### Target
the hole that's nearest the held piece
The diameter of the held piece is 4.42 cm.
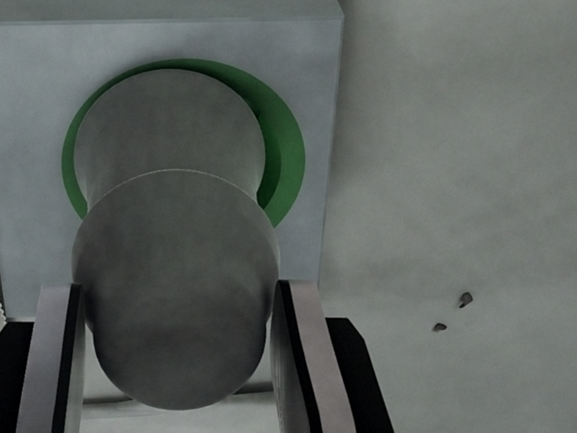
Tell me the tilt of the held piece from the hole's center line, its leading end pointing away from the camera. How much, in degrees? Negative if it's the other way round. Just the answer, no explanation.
6

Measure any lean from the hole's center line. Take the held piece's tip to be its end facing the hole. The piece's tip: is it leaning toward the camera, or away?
away

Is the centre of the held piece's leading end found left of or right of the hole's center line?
left

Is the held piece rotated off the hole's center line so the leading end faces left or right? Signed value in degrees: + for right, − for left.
-1

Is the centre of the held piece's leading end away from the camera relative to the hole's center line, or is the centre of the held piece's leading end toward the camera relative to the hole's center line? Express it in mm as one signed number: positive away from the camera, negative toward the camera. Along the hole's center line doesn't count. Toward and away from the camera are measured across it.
-6.7

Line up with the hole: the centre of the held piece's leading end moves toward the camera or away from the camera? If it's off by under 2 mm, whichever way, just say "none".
away
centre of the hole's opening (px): (183, 168)
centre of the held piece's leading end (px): (169, 156)
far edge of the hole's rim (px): (186, 246)
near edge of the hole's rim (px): (180, 81)
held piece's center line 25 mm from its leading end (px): (172, 209)
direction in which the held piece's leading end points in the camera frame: [-0.02, -0.40, 0.91]
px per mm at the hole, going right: 4.1
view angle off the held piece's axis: 26 deg
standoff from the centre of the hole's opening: 4.8 mm
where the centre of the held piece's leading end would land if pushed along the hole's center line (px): (169, 145)
